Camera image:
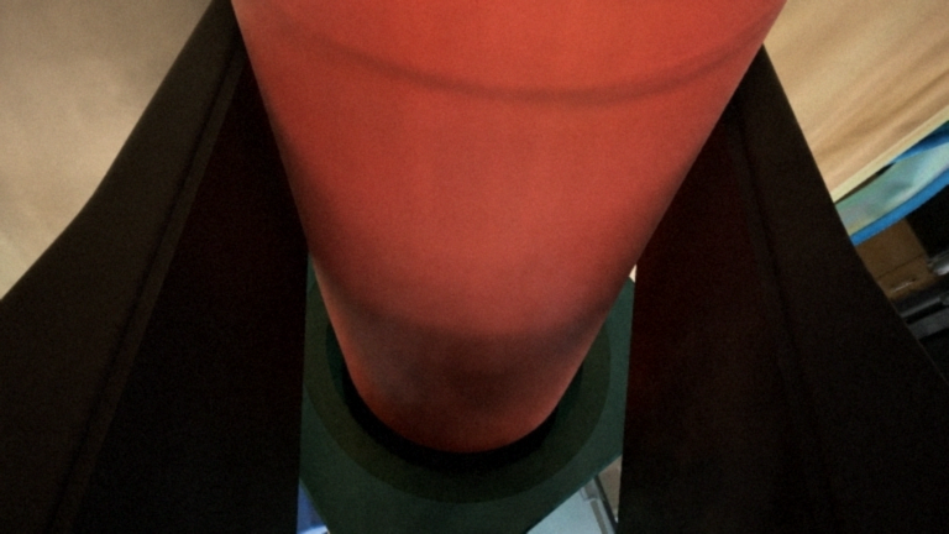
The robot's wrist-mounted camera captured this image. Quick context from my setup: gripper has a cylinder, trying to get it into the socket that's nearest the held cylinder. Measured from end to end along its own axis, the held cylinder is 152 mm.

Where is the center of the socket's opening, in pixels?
(455, 342)

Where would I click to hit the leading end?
(458, 340)

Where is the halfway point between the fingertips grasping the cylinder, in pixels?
(493, 8)

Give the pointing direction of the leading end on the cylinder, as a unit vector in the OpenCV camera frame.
[-0.06, 0.47, 0.88]

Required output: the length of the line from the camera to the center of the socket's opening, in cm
11.4 cm

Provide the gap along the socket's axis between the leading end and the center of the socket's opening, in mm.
1.7

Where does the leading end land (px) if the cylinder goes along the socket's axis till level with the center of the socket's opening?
(457, 343)

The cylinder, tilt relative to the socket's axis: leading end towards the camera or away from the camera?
towards

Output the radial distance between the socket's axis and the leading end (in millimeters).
0.4
